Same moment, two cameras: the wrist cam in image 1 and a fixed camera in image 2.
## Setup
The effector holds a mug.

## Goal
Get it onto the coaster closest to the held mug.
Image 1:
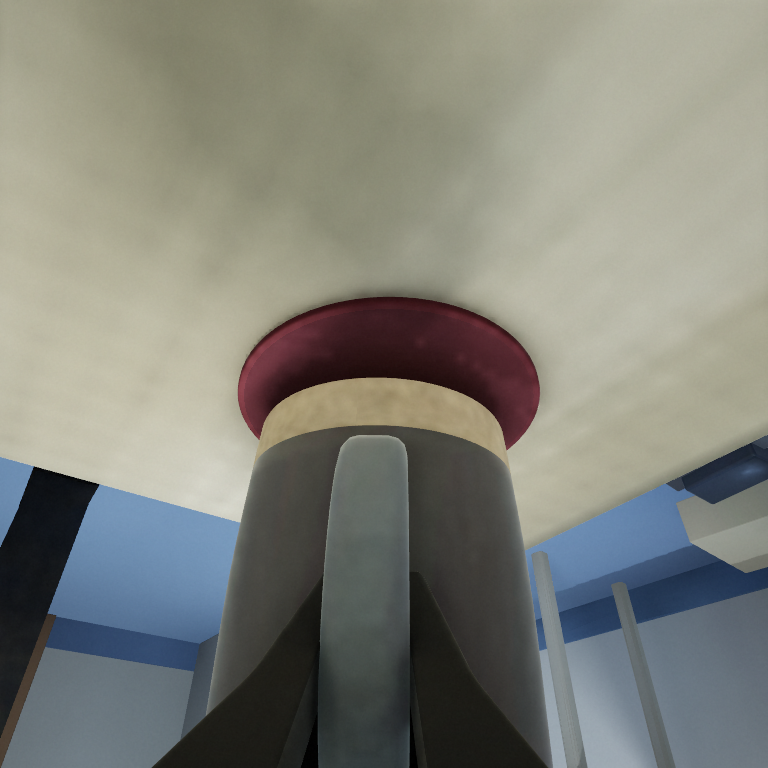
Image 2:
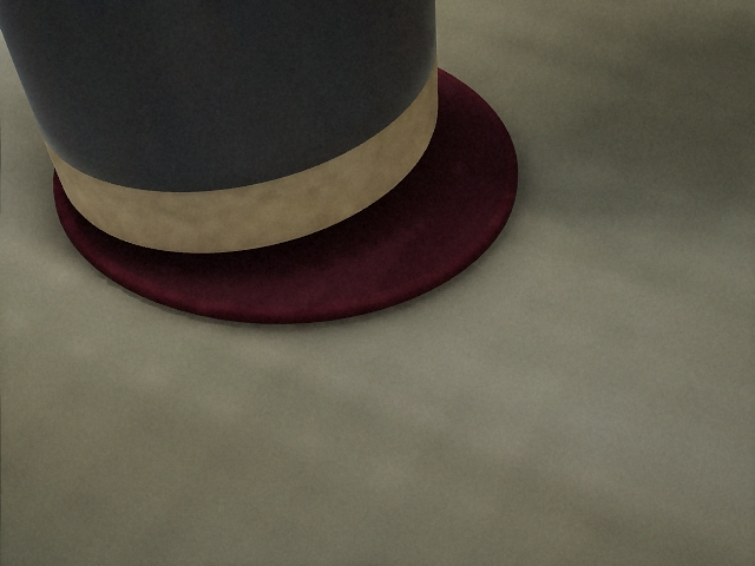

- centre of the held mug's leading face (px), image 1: [383, 440]
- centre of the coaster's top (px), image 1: [388, 412]
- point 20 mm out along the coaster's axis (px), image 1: [388, 468]
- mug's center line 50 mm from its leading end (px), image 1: [379, 610]
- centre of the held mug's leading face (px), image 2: [249, 134]
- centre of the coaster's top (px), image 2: [288, 159]
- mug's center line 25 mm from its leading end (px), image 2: [225, 24]
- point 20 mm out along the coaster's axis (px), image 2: [284, 73]
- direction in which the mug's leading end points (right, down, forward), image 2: [0.13, 0.75, 0.64]
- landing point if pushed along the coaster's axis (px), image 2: [251, 156]
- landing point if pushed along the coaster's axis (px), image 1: [383, 426]
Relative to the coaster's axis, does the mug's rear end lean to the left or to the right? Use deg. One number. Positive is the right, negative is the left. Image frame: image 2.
-7
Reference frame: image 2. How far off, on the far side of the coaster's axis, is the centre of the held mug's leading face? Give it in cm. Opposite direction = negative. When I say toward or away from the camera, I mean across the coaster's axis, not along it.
0.16
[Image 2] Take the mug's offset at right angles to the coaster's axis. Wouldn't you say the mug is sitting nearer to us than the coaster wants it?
No
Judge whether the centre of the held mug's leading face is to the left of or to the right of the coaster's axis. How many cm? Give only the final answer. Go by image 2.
left, 0.72 cm
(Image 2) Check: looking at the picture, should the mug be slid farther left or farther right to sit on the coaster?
Farther right
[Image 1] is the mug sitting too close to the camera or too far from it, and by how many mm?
too far from the camera, 7.2 mm
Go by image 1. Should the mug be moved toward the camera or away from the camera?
toward the camera
